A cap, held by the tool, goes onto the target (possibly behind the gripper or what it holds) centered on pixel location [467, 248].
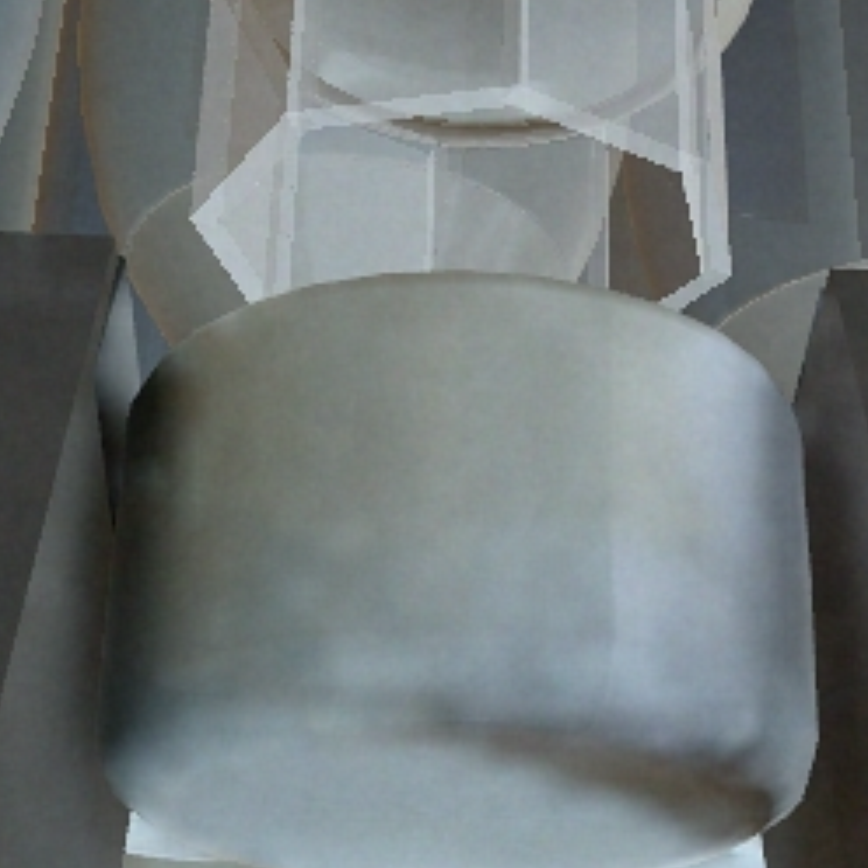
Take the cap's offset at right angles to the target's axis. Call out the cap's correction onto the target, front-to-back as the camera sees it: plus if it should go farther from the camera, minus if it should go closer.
-2.8 mm

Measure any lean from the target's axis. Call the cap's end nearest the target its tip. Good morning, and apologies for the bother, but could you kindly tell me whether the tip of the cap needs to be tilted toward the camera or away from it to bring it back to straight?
Toward

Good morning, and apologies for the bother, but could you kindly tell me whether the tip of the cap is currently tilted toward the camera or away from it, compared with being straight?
Away

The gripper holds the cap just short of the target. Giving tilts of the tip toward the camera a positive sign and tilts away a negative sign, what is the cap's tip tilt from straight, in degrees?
-3°
